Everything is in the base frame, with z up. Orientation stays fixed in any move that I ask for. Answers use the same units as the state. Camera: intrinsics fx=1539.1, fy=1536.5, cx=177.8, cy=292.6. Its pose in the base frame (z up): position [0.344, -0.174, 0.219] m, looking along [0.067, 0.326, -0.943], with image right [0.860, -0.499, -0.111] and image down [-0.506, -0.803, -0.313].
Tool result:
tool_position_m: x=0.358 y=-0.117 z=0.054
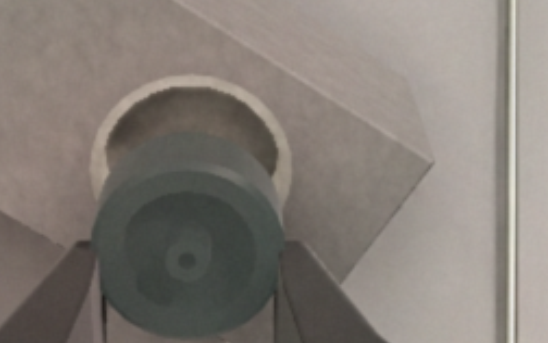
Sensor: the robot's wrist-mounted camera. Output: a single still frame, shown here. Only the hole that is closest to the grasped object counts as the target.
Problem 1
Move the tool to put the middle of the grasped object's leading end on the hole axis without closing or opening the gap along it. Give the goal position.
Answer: x=0.358 y=-0.117 z=0.054
